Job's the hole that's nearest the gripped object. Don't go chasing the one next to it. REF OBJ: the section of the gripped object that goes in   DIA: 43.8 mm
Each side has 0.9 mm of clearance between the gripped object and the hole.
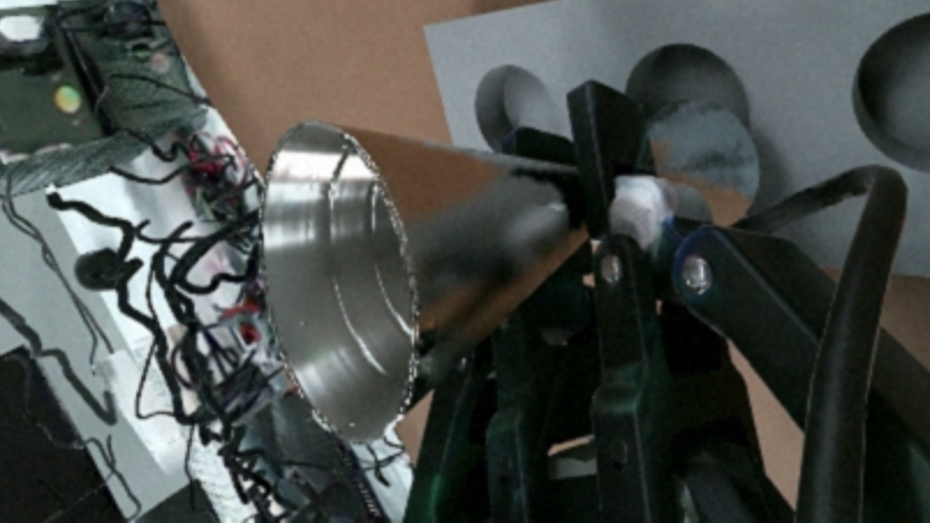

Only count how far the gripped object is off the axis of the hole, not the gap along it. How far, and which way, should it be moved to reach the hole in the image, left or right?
9.1 mm left
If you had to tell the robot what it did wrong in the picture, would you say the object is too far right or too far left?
I'd say it's too far right.
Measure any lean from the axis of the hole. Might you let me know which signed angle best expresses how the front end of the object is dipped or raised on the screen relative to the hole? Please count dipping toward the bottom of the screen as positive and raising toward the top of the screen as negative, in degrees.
+11°
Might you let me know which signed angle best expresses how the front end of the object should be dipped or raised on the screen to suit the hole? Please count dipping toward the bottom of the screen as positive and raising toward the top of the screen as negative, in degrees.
-11°
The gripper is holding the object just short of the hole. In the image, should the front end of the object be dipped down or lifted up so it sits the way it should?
up
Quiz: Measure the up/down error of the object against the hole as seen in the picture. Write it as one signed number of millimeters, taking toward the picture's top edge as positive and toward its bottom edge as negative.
-14.5 mm
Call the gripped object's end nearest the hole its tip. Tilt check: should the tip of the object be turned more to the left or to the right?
left
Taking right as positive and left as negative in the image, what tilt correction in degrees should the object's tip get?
-8°
